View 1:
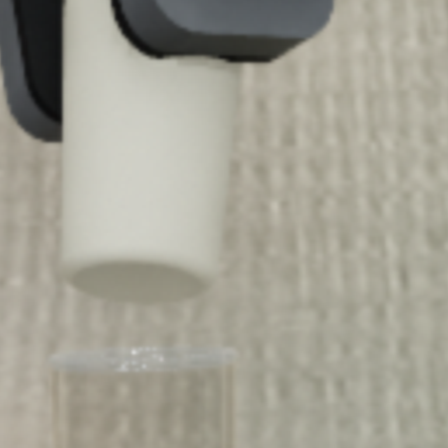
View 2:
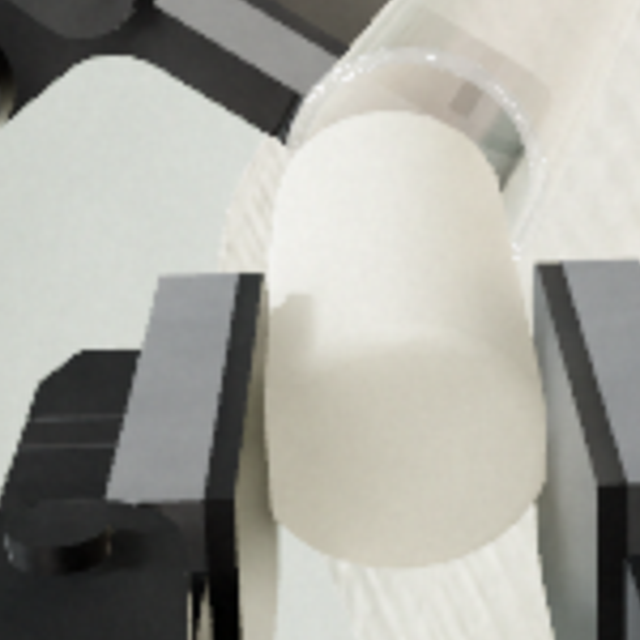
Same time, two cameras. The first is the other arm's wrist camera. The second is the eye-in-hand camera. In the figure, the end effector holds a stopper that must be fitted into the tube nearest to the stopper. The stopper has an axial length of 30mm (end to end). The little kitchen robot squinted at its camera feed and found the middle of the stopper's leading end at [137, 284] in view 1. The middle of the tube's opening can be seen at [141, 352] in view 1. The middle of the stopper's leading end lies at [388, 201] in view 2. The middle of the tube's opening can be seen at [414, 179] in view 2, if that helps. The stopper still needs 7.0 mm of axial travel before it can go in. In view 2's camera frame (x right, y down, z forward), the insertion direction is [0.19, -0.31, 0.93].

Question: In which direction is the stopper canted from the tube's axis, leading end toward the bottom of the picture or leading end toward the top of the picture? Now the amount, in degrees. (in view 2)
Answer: up, 14 degrees
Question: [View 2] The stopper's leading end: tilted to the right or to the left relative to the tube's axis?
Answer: left
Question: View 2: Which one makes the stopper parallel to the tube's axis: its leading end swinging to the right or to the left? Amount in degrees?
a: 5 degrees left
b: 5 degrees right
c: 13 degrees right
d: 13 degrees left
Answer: c
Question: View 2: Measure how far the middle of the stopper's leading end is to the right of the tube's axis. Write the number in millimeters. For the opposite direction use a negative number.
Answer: -0.5
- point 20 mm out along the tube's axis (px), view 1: [137, 151]
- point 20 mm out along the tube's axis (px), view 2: [355, 271]
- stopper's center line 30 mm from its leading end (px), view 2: [400, 460]
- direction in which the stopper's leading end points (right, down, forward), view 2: [-0.04, -0.53, 0.84]
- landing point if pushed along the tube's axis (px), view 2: [408, 171]
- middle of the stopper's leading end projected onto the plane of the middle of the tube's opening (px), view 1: [139, 353]
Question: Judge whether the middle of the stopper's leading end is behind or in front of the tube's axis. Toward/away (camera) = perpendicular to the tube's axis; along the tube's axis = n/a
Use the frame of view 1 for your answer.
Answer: in front
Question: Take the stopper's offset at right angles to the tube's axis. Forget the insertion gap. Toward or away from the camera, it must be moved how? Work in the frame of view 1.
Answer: Away from the camera
